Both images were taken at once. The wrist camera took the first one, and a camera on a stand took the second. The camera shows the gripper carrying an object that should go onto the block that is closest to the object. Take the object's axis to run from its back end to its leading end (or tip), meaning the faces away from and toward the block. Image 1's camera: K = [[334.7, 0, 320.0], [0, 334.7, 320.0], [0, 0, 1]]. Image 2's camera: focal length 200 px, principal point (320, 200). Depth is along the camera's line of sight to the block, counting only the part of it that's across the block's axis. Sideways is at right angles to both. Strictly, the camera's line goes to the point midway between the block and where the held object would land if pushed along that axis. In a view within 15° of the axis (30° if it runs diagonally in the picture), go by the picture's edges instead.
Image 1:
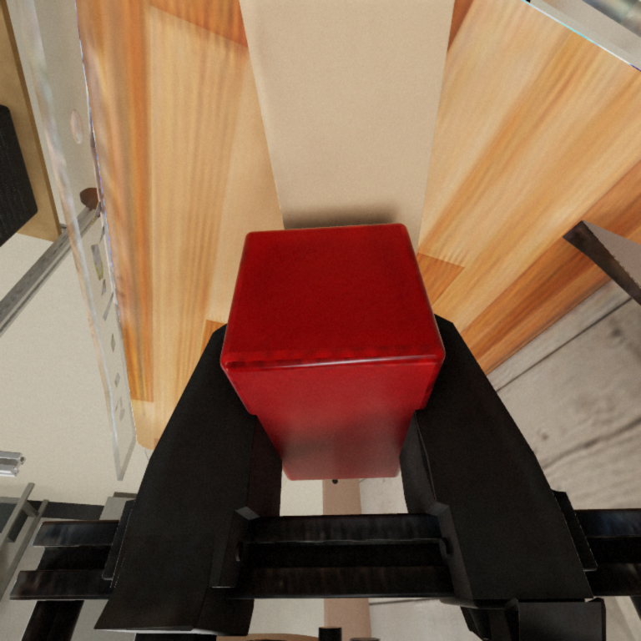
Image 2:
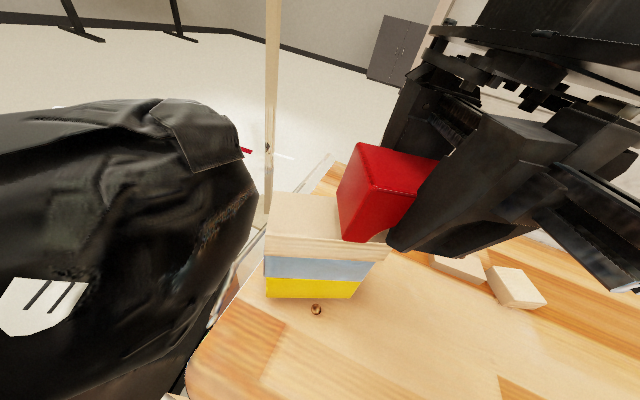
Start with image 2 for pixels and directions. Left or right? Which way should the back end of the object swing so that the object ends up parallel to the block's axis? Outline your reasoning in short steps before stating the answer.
Leading end at (397, 223)
10 mm back along its center line: (408, 209)
If it were straight, that would be at (407, 209)
The difference has a component of 1.3 px right
At about 2.37 px/mm, that's 1.3 / 2.37 = 0.5 mm
Its back end leans asin(0.5 / 10) = 3° that way, so its leading end points left
So: left
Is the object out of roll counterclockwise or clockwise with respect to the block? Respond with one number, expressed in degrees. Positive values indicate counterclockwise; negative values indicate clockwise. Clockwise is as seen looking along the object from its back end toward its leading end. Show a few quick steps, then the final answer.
Across its leading end, its midline runs from (337, 214) to (450, 231)
Matched to the block, that would run from (337, 215) to (449, 230)
So it's rolled about 1° clockwise
So: -1
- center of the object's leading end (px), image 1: (332, 324)
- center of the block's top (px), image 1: (351, 198)
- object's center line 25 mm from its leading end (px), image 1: (336, 419)
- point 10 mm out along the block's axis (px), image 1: (355, 226)
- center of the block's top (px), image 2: (331, 215)
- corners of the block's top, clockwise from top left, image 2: (272, 189), (379, 201), (396, 244), (264, 234)
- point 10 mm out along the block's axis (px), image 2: (336, 201)
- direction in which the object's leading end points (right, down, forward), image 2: [-0.25, 0.71, 0.66]
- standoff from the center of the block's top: 5.1 mm
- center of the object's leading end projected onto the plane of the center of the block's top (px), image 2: (392, 230)
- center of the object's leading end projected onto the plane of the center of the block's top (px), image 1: (332, 310)
